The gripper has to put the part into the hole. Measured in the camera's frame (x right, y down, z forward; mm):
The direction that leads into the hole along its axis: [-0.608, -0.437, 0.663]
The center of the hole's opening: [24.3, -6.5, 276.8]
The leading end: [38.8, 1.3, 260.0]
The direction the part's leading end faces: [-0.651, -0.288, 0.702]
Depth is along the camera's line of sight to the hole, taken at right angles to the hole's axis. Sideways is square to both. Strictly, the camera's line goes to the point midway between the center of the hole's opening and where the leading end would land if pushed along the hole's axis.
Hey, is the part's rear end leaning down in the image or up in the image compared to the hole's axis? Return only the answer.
up

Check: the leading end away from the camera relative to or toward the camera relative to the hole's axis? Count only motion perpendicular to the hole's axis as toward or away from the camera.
toward

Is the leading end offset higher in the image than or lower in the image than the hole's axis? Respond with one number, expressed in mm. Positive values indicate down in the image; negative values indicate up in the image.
-2.2
